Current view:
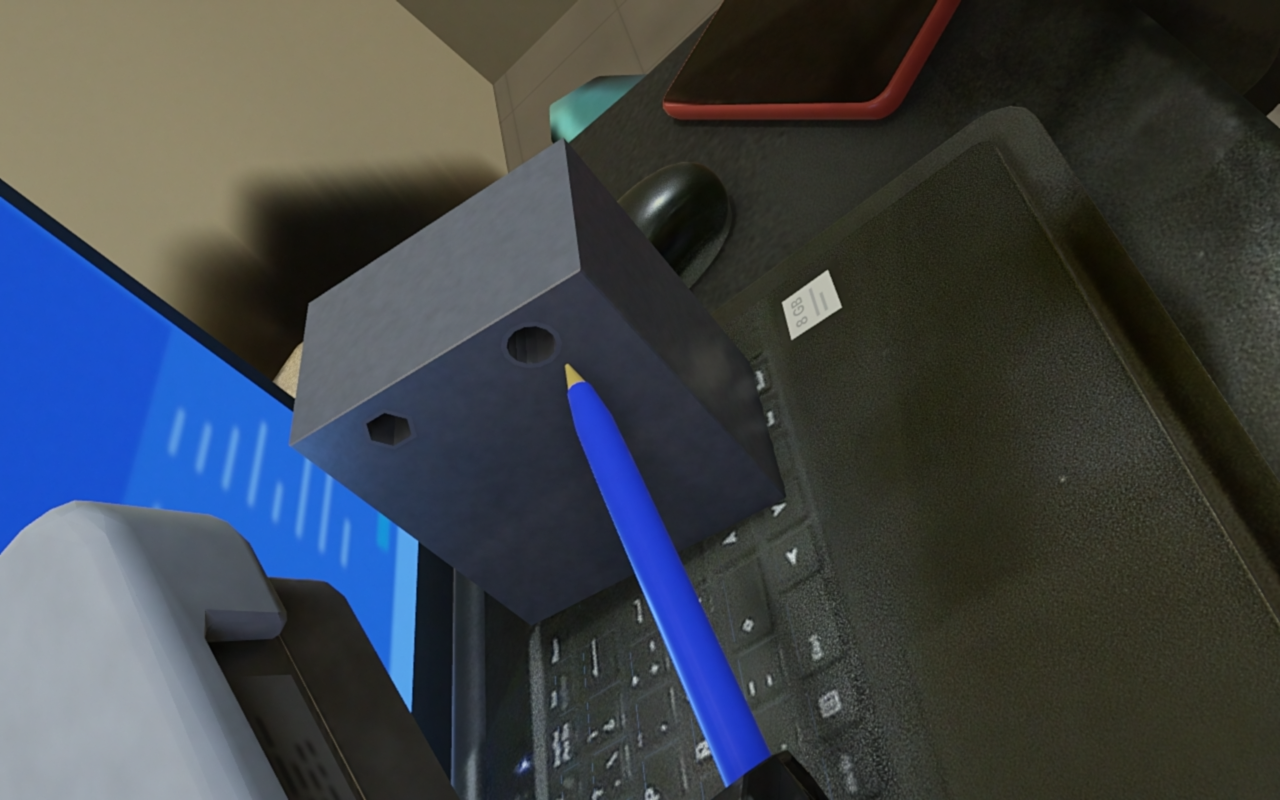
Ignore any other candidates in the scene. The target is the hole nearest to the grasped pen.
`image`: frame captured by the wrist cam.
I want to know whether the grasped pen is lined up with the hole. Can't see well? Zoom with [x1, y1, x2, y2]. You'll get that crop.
[470, 280, 640, 450]
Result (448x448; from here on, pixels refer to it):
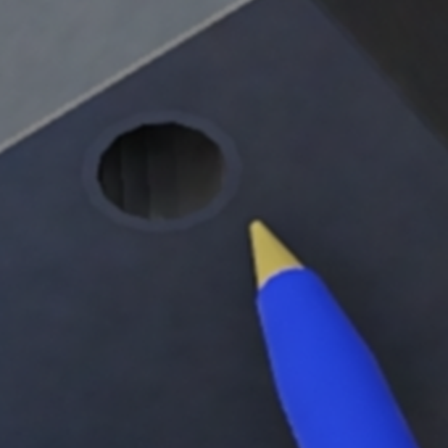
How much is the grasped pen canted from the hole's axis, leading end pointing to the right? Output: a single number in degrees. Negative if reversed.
-11
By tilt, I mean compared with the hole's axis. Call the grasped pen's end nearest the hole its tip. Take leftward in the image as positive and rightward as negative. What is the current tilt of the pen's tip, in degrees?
11°
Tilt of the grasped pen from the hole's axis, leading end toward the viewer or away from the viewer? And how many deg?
away, 4°
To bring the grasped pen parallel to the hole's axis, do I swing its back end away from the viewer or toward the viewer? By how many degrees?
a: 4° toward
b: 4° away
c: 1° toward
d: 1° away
b
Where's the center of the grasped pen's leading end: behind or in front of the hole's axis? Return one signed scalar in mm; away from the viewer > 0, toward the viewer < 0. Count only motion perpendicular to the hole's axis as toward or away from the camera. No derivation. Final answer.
-1.7
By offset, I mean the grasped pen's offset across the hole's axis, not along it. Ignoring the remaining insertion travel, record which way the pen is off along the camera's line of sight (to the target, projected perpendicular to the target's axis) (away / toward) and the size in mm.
Toward, 1.7 mm
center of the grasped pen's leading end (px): (256, 226)
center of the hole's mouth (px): (162, 172)
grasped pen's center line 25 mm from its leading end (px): (335, 404)
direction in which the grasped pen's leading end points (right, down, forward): [-0.30, -0.61, 0.73]
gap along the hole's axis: 10.3 mm
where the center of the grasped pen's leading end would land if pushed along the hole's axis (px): (248, 150)
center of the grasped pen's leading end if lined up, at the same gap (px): (167, 247)
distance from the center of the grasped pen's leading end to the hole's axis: 8.1 mm
